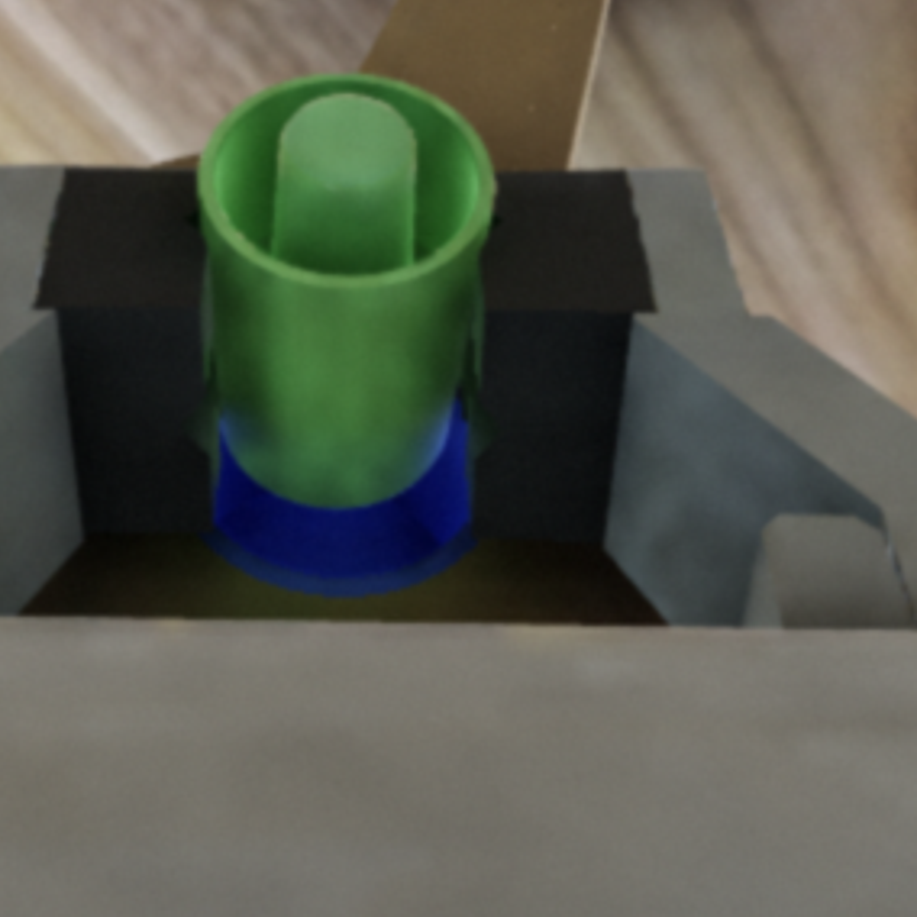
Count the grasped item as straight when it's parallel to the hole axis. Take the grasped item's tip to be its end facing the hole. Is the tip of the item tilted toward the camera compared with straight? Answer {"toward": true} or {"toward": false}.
{"toward": false}

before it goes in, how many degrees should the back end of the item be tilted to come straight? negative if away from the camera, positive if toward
-5°

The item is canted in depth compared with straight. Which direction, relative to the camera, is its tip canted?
Away from the camera

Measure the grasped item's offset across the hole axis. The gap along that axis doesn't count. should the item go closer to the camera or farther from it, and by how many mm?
closer to the camera, 2.5 mm
